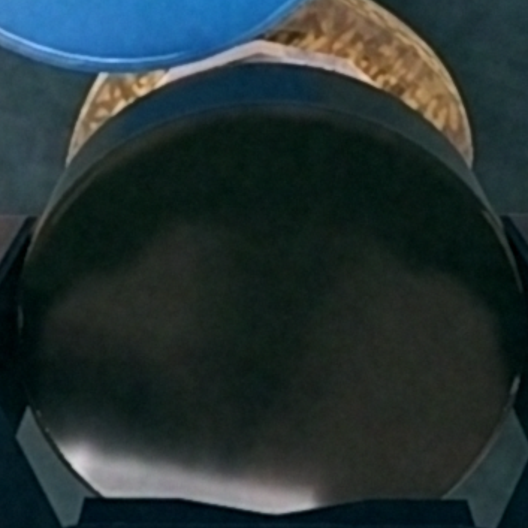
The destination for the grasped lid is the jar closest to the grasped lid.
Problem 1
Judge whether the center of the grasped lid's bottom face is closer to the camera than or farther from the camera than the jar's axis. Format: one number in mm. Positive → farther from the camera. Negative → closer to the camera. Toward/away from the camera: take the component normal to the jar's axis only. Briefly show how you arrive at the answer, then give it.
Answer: Leading end at (266, 276), jar at (268, 237)
Gap along the axis ≈ 16.0 mm
Pushed straight on, it lands at (266, 239)
Its miss has a component of 2.7 px farther from the camera
Scale that way ≈ 6.25 px/mm
Offset = 2.7 / 6.25 = 0.4 mm
So: 0.4
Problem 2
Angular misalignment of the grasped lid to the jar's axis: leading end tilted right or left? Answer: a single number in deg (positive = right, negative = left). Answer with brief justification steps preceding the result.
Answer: Leading end at (266, 276)
10 mm back along its center line: (267, 315)
If it were straight, that would be at (267, 304)
The difference has a component of 0.4 px right
At about 7.65 px/mm, that's 0.4 / 7.65 = 0.1 mm
Its tail end leans asin(0.1 / 10) = 1° that way, so its leading end points left
So: -1
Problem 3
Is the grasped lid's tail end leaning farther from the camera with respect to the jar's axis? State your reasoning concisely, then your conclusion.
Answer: Leading end at (266, 276)
10 mm back along its center line: (267, 315)
If it were straight, that would be at (267, 304)
The difference has a component of 12.1 px farther from the camera
At about 7.35 px/mm, that's 12.1 / 7.35 = 1.6 mm
Its tail end leans asin(1.6 / 10) = 9° that way, so its leading end points closer to the camera
So: Yes
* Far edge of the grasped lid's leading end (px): (270, 469)
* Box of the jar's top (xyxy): [86, 56, 451, 410]
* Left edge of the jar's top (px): (84, 239)
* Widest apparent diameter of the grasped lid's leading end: 459 px
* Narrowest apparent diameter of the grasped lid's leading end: 408 px
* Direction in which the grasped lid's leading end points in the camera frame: [0.03, -0.28, 0.96]
